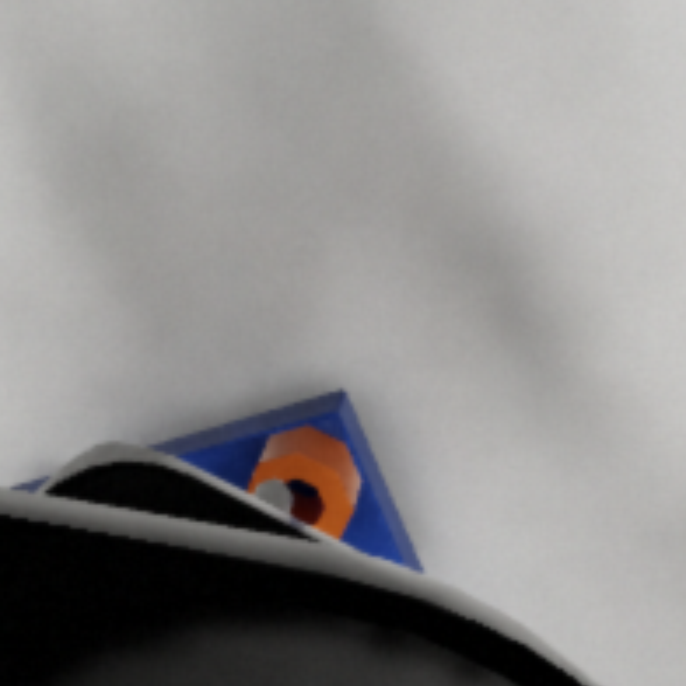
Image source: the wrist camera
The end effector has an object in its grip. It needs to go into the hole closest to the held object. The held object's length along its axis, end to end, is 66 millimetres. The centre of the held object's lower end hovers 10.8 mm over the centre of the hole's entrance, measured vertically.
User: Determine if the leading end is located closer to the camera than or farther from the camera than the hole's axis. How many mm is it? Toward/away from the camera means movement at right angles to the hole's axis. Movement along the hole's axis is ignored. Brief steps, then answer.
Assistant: Leading end at (276, 486), hole at (297, 503)
Gap along the axis ≈ 10.8 mm
Pushed straight in, it lands at (287, 457)
Its miss has a component of 38.1 px closer to the camera
Scale that way ≈ 4.54 px/mm
Offset = 38.1 / 4.54 = 8.4 mm
Answer: Closer, 8.4 mm

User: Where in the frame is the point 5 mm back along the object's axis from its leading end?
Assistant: (271, 501)

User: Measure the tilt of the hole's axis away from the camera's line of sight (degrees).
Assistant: 32°

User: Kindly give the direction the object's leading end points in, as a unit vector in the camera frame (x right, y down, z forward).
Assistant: [0.24, -0.24, 0.94]

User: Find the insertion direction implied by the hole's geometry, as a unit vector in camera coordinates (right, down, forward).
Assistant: [0.29, -0.23, 0.93]

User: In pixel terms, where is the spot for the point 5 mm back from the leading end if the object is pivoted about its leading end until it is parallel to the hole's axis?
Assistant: (270, 500)
